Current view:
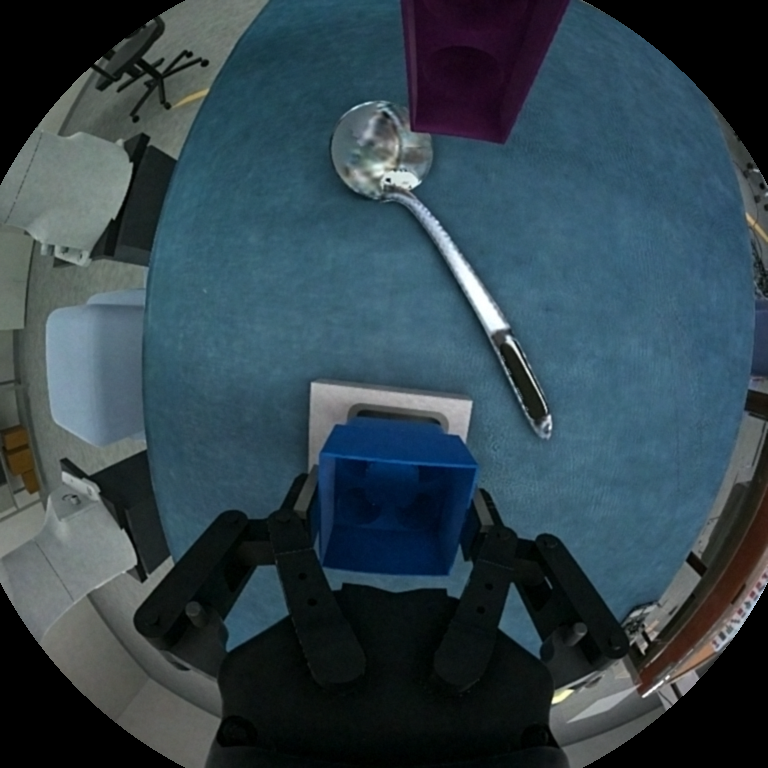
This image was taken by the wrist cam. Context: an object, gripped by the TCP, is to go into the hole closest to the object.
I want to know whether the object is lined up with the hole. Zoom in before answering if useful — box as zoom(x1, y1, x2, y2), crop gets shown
zoom(300, 360, 540, 600)
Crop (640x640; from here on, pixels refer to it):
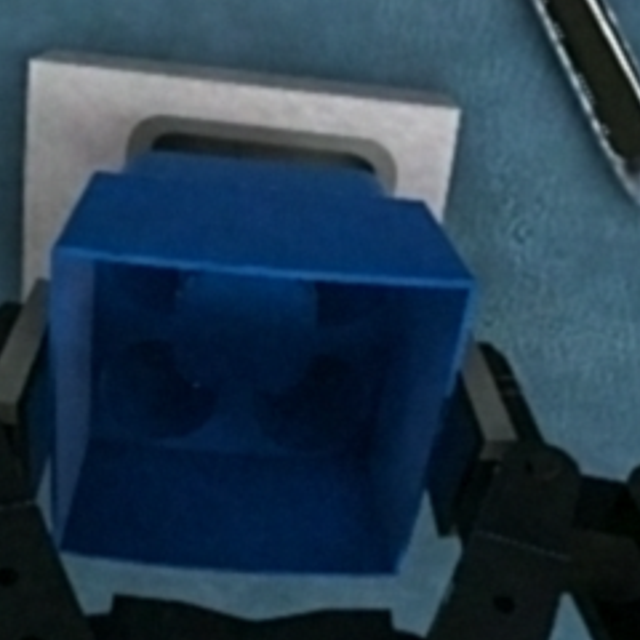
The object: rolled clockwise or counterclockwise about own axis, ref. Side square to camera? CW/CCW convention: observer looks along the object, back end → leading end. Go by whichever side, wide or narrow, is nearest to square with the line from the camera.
Clockwise
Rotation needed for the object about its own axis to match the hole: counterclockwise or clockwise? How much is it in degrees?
0 deg
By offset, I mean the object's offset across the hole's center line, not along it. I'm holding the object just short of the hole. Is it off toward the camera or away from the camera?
It's off toward the camera.
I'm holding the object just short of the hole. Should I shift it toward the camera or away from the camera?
I should shift it away from the camera.
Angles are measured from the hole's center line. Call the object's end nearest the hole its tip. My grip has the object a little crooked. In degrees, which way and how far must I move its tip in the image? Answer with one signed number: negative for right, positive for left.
-6°
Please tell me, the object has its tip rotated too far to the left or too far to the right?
Too far to the left.
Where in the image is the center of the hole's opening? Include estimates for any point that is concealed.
(250, 254)
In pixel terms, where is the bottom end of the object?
(243, 285)
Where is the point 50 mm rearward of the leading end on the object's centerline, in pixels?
(245, 416)
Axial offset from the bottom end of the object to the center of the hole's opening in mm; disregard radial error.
30.8 mm
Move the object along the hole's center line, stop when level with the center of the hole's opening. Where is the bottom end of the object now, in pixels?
(253, 235)
